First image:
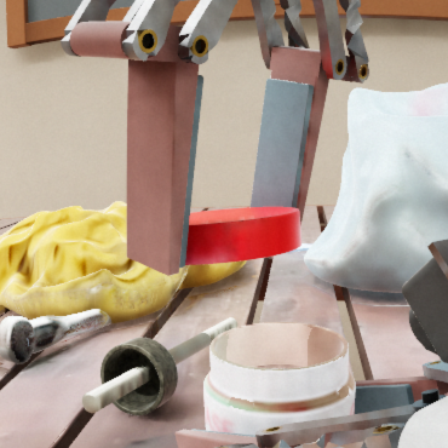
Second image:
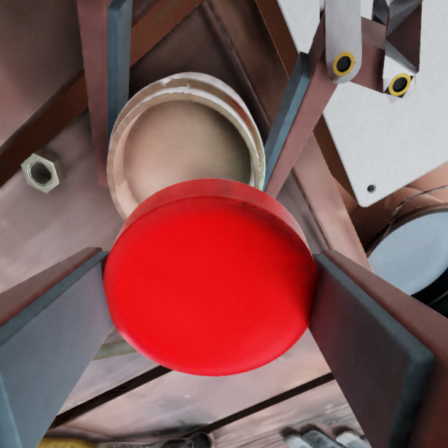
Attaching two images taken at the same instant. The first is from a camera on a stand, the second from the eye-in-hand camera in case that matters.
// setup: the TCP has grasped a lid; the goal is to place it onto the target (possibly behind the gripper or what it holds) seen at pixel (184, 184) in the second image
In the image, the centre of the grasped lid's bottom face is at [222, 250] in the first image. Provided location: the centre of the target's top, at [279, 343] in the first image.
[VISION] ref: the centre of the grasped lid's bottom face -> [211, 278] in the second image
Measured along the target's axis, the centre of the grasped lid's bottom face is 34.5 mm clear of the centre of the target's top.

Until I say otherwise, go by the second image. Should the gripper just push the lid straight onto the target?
Not yet. Swing the lid's tail end 4 degrees closer to the camera, pivoting on its leading end. Shift the lid 12.3 mm left and 15.0 mm closer to the camera. Then slide it straight on.
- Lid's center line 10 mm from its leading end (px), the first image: [220, 222]
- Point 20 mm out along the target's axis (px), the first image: [278, 290]
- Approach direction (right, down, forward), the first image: [0.05, 0.95, 0.32]
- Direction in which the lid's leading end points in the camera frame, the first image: [0.09, 0.96, 0.27]
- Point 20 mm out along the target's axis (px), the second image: [178, 203]
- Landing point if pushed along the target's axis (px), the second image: [213, 233]
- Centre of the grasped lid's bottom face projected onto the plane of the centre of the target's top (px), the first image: [227, 342]

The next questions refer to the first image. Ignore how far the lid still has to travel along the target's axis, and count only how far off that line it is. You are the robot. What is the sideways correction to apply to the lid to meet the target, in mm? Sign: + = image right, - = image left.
+19.1 mm

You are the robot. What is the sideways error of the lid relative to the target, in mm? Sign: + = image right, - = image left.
-19.1 mm

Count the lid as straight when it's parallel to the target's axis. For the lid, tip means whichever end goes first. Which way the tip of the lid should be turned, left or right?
It should be turned to the left.
